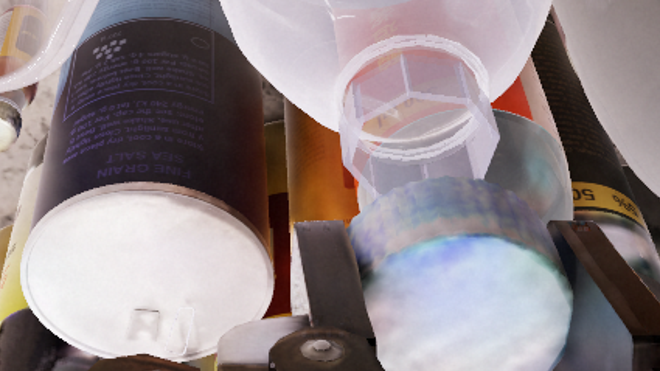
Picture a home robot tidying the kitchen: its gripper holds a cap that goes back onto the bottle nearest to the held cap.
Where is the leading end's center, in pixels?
[441, 266]
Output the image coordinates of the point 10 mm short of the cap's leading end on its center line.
[453, 310]
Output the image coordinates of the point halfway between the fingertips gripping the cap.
[439, 281]
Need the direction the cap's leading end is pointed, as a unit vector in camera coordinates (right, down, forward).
[0.00, -0.46, 0.89]
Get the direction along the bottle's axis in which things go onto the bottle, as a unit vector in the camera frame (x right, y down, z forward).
[0.01, -0.60, 0.80]
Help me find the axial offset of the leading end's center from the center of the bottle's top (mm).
33 mm
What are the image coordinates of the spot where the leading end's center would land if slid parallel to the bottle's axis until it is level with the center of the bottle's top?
[413, 125]
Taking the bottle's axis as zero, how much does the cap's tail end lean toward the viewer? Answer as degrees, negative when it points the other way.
10
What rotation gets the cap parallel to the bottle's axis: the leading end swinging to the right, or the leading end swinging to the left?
right
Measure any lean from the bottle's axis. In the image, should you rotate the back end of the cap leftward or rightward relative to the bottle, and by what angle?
Leftward, 3°
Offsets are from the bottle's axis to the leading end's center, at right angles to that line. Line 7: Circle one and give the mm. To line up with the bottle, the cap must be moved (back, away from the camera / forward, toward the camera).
Back, away from the camera, 6 mm
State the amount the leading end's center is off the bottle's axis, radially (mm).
6 mm
